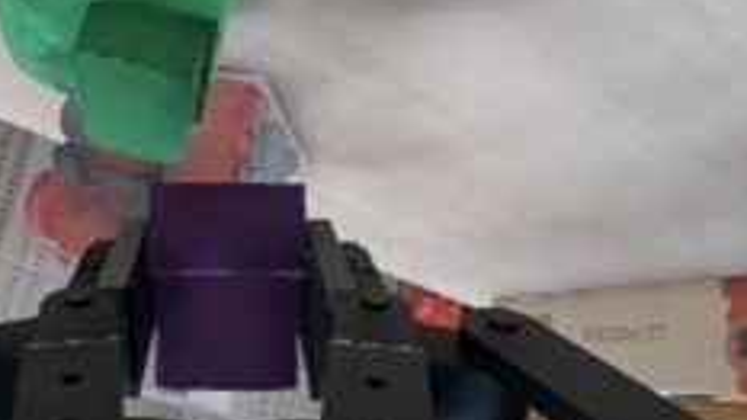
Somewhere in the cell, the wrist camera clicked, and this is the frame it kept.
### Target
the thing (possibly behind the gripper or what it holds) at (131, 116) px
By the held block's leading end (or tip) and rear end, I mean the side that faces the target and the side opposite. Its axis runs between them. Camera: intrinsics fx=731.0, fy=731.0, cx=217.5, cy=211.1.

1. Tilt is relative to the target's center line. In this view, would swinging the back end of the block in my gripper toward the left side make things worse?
No
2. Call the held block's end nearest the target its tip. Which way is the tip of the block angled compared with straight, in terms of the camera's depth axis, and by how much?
Toward the camera, 5°
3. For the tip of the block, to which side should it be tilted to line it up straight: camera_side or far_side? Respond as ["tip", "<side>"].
["tip", "far_side"]
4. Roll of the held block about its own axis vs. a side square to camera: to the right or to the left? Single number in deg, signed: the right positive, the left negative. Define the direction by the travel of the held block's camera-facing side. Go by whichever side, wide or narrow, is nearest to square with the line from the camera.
0
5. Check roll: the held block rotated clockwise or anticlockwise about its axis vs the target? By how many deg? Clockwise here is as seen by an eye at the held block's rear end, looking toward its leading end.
anticlockwise, 5 degrees
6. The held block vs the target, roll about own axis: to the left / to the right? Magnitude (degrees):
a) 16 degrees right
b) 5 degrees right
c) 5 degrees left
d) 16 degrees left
c
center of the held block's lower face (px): (227, 210)
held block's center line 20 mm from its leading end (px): (226, 295)
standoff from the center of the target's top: 18 mm
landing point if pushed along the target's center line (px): (243, 142)
